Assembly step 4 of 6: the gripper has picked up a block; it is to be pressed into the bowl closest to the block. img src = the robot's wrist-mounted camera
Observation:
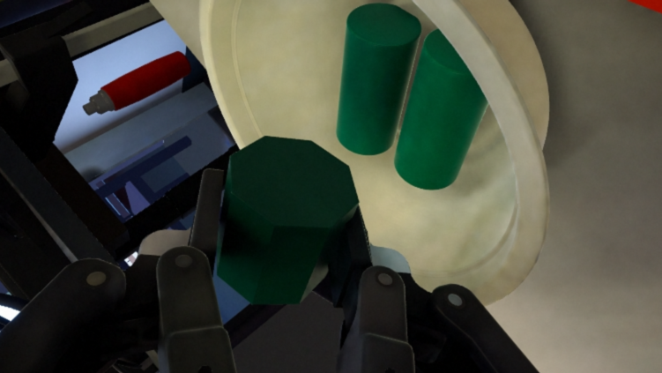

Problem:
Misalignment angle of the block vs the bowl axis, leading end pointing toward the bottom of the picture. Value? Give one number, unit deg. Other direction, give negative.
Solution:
0
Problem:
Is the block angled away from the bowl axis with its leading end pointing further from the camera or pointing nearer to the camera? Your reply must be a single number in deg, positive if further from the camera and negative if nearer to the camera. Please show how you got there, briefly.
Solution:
If it were straight, the block would be seen about 63° from end-on
It's seen about 48° from end-on
Its rear end leans 63 - 48 = 15° nearer to the camera, so its leading end points further from the camera
Answer: 15
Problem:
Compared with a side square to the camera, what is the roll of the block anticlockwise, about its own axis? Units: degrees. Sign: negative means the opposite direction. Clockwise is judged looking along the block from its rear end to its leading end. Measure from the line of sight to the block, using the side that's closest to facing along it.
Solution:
22
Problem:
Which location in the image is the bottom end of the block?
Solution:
(315, 194)
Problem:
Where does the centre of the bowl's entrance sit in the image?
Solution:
(333, 148)
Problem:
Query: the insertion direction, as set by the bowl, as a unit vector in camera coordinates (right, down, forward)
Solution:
[0.68, -0.55, 0.48]
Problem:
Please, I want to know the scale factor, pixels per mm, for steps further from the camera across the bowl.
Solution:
1.5
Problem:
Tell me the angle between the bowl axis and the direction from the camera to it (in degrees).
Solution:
58
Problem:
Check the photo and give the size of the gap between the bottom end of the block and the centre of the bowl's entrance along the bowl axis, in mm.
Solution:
16.8
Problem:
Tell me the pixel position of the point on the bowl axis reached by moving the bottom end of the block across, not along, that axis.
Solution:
(301, 172)
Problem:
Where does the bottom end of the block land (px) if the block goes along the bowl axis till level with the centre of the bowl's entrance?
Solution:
(346, 169)
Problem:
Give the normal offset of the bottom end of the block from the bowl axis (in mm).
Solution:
9.3
